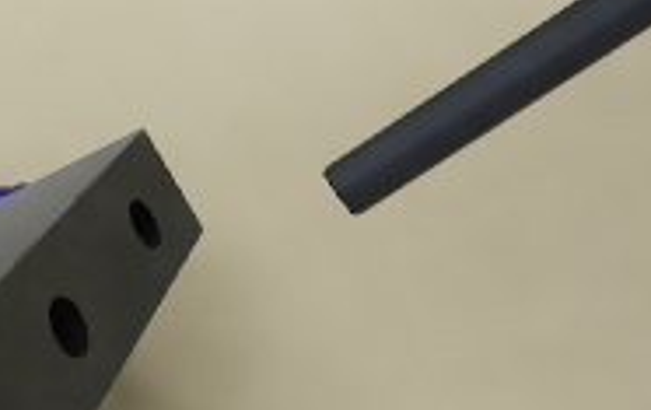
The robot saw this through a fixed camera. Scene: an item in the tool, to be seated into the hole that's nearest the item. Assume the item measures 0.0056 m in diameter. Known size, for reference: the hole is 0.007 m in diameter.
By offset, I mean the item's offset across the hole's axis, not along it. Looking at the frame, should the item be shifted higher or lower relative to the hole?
Lower
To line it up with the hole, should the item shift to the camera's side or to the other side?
the camera's side
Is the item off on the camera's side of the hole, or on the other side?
the other side
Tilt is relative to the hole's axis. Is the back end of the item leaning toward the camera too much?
No
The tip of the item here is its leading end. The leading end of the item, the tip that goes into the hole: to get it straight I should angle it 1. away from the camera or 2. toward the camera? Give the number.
1
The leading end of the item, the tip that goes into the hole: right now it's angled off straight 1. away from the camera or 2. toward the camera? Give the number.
2
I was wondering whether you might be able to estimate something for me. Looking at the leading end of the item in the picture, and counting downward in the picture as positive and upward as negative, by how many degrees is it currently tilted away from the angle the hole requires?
+10.6°
